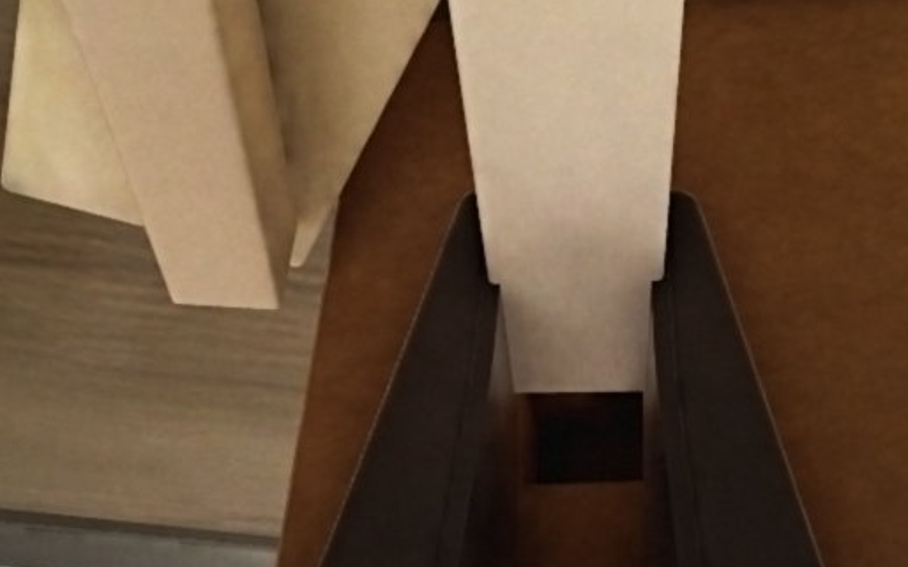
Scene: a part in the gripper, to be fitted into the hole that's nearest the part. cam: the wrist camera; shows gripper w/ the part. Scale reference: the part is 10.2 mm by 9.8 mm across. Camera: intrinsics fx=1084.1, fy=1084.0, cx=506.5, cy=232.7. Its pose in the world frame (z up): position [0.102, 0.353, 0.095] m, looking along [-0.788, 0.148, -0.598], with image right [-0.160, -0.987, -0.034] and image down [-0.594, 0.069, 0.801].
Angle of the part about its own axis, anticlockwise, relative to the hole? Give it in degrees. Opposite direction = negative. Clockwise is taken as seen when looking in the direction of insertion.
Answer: 1

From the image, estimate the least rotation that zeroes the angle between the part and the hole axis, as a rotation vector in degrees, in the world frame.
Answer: [0, -1, 5]

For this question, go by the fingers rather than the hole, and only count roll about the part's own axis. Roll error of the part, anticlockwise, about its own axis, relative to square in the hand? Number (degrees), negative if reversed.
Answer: 1

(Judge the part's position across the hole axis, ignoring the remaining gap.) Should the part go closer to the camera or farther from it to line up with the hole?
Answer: Farther

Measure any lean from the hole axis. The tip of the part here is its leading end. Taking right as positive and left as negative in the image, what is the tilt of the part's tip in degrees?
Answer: -5°

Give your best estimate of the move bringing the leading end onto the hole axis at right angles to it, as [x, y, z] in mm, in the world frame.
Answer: [0.0, 0.8, -1.8]

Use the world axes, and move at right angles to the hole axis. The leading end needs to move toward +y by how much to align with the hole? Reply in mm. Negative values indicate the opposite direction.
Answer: 0.8

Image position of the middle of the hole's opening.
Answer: (588, 407)

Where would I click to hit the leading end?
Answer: (579, 333)

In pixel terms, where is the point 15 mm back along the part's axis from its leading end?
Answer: (575, 197)

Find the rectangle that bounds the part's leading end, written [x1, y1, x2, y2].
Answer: [504, 275, 656, 394]

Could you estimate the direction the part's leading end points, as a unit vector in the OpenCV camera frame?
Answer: [0.07, 0.61, 0.79]

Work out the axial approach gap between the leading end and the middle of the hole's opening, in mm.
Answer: 14.6

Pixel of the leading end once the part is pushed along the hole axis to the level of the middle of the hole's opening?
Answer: (598, 426)

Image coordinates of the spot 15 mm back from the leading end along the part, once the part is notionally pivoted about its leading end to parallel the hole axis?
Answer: (552, 201)

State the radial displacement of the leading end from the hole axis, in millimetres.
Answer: 2.0
